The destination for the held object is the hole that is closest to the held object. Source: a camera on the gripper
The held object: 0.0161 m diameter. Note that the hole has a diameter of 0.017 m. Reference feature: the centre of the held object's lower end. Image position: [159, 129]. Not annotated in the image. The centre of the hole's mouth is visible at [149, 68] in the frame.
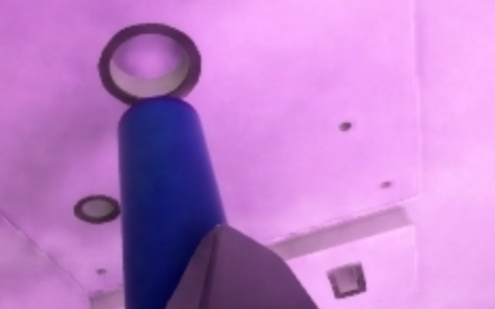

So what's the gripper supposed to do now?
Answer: Swing the held object's rear end 4° farther from the camera, pivoting on its leading end. Shift the held object 0.6 mm left and 1.9 mm closer to the camera. Then slide it straight in.
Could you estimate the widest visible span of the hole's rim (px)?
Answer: 81
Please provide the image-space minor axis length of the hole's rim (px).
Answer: 65
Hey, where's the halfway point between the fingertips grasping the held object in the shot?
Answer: [196, 277]
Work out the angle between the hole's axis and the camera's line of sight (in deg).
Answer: 36
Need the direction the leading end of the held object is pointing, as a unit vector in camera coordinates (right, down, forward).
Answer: [-0.12, -0.62, 0.77]
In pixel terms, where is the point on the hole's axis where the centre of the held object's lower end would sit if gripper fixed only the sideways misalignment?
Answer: [155, 122]
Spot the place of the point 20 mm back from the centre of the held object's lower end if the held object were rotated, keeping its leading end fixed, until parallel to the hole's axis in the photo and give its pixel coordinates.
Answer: [168, 213]
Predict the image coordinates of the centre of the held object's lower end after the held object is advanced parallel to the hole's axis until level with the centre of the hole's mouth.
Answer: [153, 75]
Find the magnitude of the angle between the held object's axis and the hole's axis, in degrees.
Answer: 5
